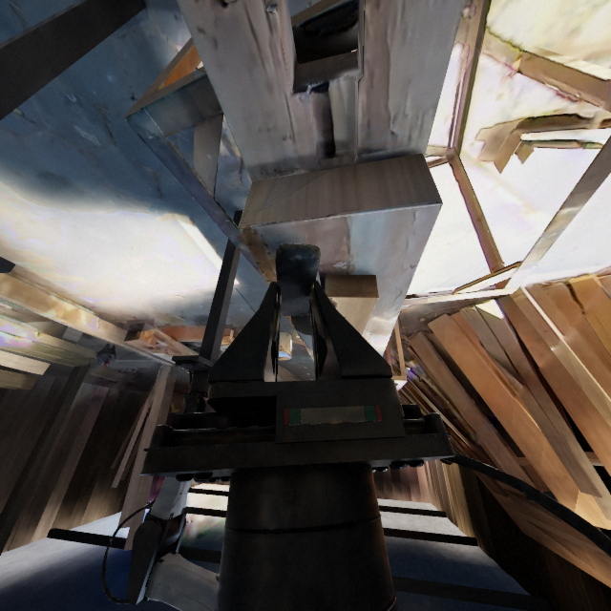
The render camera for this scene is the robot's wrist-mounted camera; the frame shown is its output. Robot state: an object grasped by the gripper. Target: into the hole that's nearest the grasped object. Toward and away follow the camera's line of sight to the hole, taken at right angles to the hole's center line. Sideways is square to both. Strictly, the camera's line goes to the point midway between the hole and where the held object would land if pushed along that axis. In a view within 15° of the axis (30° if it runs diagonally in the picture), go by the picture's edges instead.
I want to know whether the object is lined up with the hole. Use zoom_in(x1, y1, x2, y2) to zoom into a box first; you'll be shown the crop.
zoom_in(170, 210, 340, 380)
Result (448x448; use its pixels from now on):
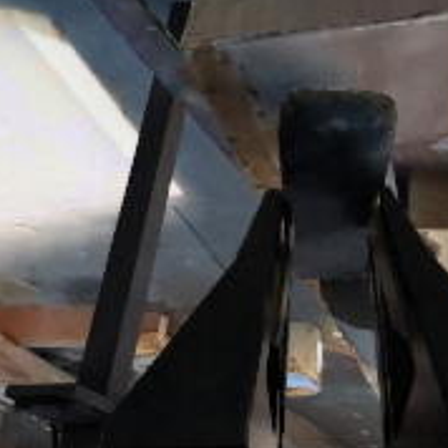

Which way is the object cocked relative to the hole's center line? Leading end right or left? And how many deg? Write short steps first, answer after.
Leading end at (327, 278)
50 mm back along its center line: (332, 191)
If it were straight, that would be at (273, 190)
The difference has a component of 52.0 px right
At about 4.1 px/mm, that's 52.0 / 4.1 = 12.7 mm
Its tail end leans asin(12.7 / 50) = 15° that way, so its leading end points left
So: left, 15°

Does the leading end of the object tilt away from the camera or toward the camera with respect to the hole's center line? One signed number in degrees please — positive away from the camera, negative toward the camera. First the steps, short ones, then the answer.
Leading end at (327, 278)
50 mm back along its center line: (332, 191)
If it were straight, that would be at (273, 190)
The difference has a component of 22.6 px toward the camera
At about 3.24 px/mm, that's 22.6 / 3.24 = 7.0 mm
Its tail end leans asin(7.0 / 50) = 8° that way, so its leading end points away from the camera
So: 8

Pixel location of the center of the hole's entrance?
(377, 273)

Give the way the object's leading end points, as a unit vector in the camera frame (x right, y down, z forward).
[-0.07, 0.46, 0.89]

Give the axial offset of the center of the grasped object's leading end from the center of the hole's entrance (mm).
3.9 mm

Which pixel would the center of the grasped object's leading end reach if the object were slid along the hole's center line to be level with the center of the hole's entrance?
(330, 283)

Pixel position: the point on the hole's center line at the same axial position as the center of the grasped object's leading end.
(374, 267)

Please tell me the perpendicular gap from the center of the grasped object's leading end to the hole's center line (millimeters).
15.4 mm
